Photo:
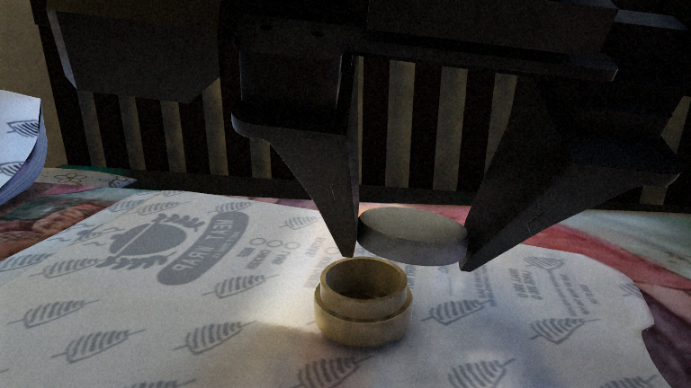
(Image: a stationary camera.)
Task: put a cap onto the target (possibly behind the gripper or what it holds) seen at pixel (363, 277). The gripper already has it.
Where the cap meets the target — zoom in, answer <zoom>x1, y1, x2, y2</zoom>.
<zoom>260, 78, 570, 388</zoom>
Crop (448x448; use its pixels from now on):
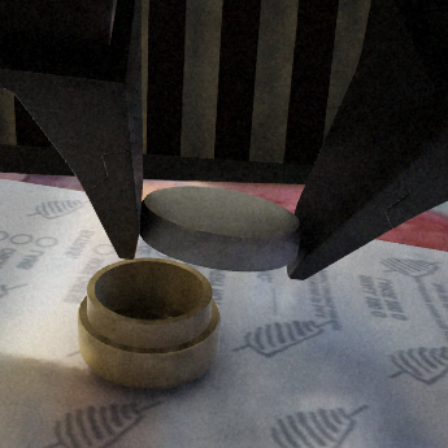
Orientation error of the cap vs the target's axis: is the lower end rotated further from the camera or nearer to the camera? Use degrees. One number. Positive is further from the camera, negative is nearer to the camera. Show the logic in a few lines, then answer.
Lower end at [216, 240]
10 mm back along its center line: [222, 202]
If it were straight, that would be at [218, 204]
The difference has a component of 2.4 px further from the camera
At about 1.73 px/mm, that's 2.4 / 1.73 = 1.4 mm
Its upper end leans asin(1.4 / 10) = 8° that way, so its lower end points nearer to the camera
=> -8
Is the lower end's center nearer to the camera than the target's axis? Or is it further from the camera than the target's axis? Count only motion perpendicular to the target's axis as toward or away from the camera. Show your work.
Lower end at [216, 240], target at [149, 288]
Gap along the axis ≈ 18.9 mm
Pushed straight on, it lands at [212, 305]
Its miss has a component of 13.6 px nearer to the camera
Scale that way ≈ 2.06 px/mm
Offset = 13.6 / 2.06 = 6.6 mm
=> Nearer
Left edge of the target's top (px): [87, 285]
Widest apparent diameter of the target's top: 126 px
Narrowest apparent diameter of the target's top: 67 px
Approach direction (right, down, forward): [0.00, 0.93, 0.38]
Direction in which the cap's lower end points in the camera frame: [-0.11, 0.96, 0.25]
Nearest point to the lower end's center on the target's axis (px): [150, 225]
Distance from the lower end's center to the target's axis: 17.9 mm
